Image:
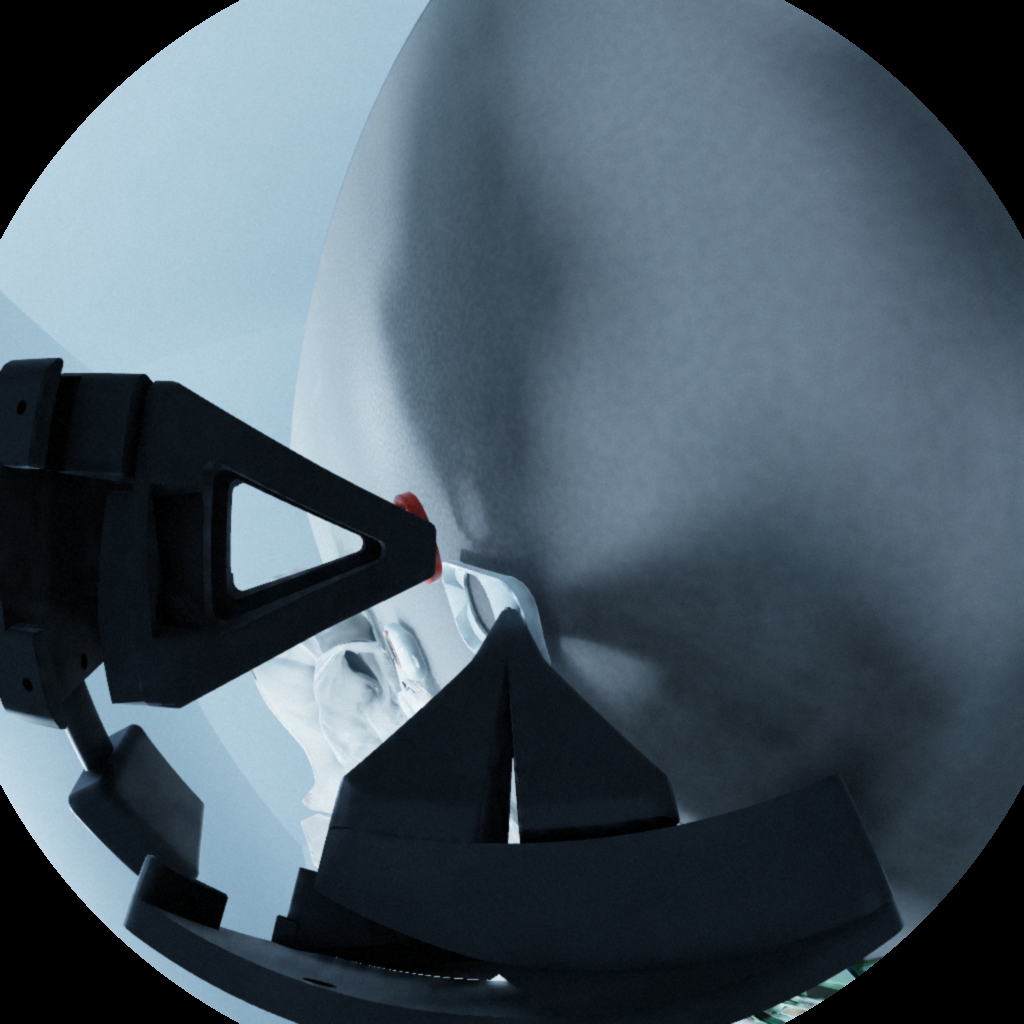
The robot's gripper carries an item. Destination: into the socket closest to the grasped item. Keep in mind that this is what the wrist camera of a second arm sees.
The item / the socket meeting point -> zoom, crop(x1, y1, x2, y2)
crop(200, 240, 700, 740)
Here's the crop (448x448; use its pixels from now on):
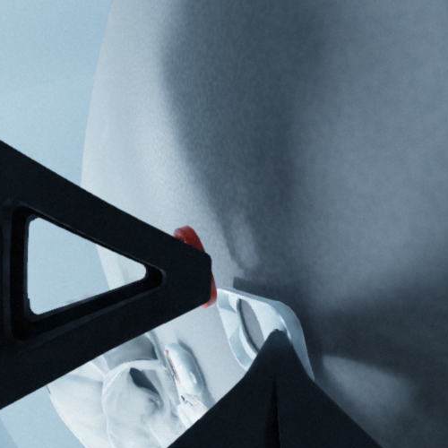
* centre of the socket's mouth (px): (255, 341)
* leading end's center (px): (199, 265)
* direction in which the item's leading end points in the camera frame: [0.80, -0.31, 0.51]
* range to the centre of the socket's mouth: 12.7 cm
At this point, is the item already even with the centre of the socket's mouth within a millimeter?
no
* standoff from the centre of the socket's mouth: 8.9 mm
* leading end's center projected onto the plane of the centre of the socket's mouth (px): (222, 257)
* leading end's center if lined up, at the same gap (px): (233, 352)
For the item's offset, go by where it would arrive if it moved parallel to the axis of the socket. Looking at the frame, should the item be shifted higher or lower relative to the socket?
Lower
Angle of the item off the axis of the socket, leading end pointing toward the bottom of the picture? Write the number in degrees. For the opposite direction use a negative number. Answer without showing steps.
-1
